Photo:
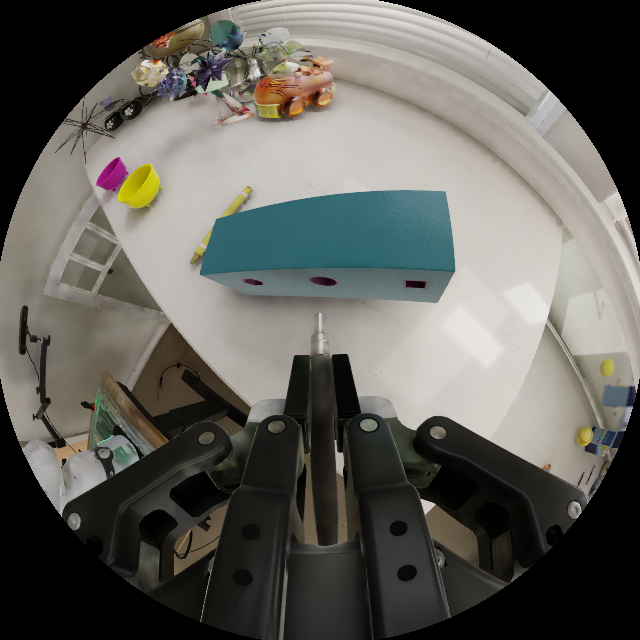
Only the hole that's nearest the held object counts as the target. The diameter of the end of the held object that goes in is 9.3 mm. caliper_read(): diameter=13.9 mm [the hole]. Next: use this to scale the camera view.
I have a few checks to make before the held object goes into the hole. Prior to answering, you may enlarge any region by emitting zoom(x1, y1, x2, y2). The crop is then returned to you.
zoom(240, 240, 390, 390)
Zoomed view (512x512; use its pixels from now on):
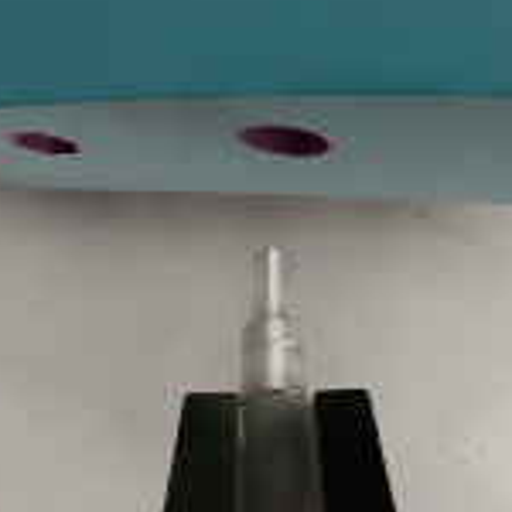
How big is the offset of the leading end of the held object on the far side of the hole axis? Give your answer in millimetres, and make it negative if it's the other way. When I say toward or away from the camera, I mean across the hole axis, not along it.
0.1
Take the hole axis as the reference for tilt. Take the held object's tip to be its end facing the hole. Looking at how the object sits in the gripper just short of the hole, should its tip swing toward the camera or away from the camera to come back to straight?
Its tip should swing 18° toward the camera.
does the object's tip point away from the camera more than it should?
yes
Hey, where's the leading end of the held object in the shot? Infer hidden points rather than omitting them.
(270, 256)
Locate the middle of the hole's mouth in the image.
(285, 141)
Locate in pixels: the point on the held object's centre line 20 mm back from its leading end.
(274, 386)
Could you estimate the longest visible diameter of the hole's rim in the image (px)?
90
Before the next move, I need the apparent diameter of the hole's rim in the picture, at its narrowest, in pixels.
27
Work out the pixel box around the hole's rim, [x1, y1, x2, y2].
[240, 126, 330, 155]
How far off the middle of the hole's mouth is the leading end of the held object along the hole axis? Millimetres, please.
17.9 mm
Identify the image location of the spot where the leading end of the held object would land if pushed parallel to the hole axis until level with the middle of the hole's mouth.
(285, 142)
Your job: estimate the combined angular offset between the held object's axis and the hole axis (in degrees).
20
